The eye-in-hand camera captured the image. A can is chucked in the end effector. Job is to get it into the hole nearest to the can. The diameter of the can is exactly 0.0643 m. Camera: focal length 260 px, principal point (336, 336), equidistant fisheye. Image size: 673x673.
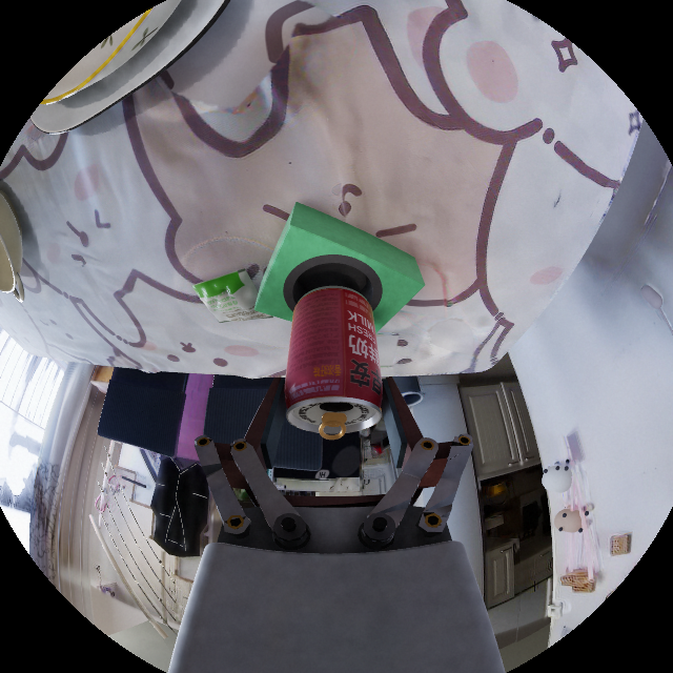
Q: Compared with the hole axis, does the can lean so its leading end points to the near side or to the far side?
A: far side
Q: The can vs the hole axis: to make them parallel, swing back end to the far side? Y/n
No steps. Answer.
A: yes
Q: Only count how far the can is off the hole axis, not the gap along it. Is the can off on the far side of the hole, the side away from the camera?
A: Yes
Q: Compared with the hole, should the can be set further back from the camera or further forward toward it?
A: Further forward
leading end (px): (333, 314)
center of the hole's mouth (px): (332, 295)
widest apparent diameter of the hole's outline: 80 px
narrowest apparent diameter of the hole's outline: 58 px
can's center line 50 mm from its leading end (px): (333, 367)
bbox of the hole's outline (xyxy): [292, 263, 373, 320]
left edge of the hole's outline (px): (292, 295)
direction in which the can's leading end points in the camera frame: [-0.01, -0.78, 0.62]
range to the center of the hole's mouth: 21.3 cm
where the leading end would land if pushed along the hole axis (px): (332, 303)
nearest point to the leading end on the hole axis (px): (332, 306)
